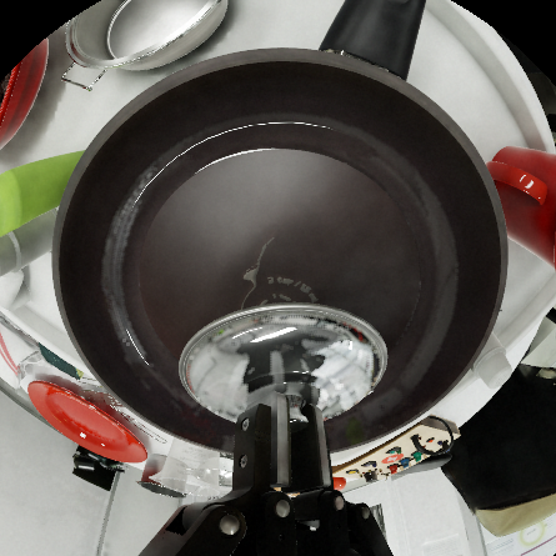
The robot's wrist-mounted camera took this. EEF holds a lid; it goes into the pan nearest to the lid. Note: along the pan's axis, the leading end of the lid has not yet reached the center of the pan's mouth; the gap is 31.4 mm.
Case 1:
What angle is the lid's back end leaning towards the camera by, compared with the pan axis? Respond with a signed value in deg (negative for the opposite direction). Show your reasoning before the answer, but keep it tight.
If it were straight, the lid would be seen about 51° from end-on
It's seen about 58° from end-on
Its back end leans 58 - 51 = 7° farther from the camera, so its leading end points closer to the camera
Answer: -7

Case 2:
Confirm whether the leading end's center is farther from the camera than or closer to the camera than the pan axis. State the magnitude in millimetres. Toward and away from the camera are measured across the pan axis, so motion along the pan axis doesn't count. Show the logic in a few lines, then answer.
Leading end at (284, 381), pan at (282, 357)
Gap along the axis ≈ 31.4 mm
Pushed straight in, it lands at (283, 336)
Its miss has a component of 20.1 px closer to the camera
Scale that way ≈ 1.29 px/mm
Offset = 20.1 / 1.29 = 15.6 mm
Answer: Closer, 15.6 mm

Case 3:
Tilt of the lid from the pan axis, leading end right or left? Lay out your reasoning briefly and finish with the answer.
Leading end at (284, 381)
10 mm back along its center line: (286, 400)
If it were straight, that would be at (285, 398)
The difference has a component of 0.9 px right
At about 2.31 px/mm, that's 0.9 / 2.31 = 0.4 mm
Its back end leans asin(0.4 / 10) = 2° that way, so its leading end points left
Answer: Left

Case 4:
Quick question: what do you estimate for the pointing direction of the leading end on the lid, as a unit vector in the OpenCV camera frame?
[-0.04, -0.69, 0.72]

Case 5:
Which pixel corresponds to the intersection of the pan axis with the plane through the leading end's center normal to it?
(282, 400)

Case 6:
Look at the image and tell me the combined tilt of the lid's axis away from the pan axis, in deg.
8°
